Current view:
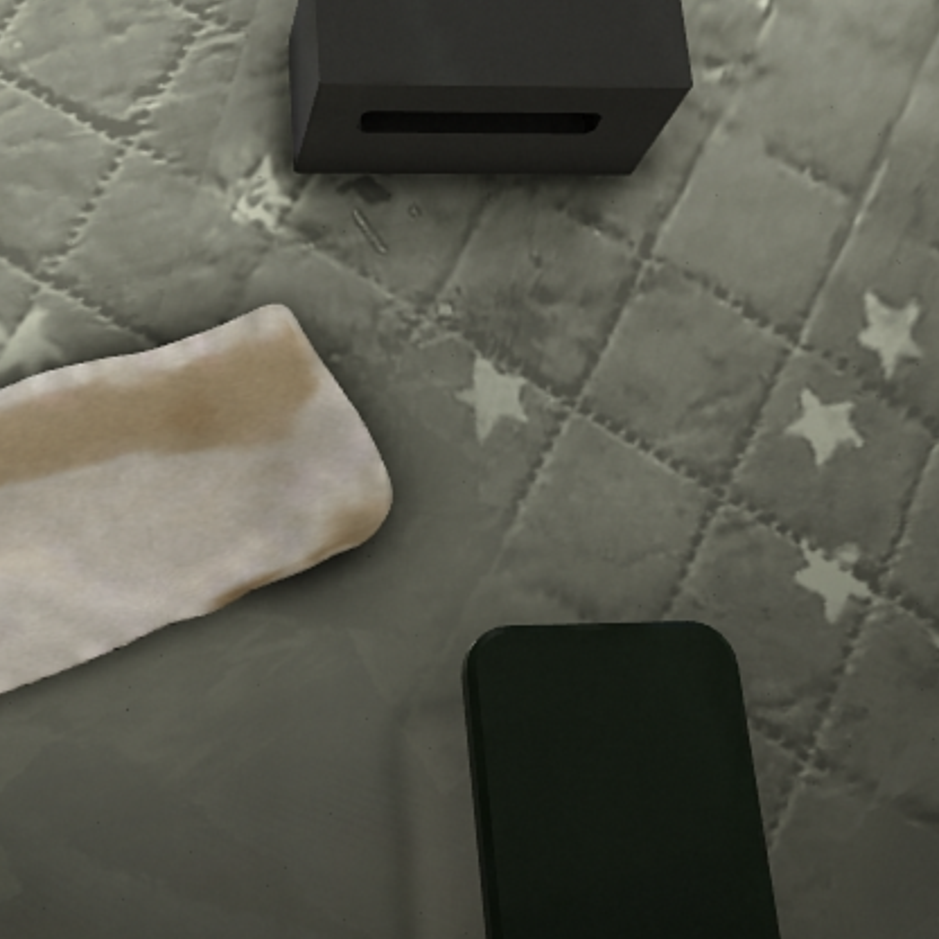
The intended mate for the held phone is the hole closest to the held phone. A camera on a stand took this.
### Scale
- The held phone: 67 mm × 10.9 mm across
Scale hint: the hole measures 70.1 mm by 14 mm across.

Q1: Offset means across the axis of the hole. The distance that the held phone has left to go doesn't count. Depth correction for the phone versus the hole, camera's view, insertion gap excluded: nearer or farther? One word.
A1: farther
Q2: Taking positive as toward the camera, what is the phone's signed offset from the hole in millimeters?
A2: +19.9 mm
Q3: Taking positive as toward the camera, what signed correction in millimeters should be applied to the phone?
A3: -19.9 mm
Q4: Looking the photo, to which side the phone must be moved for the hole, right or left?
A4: Left
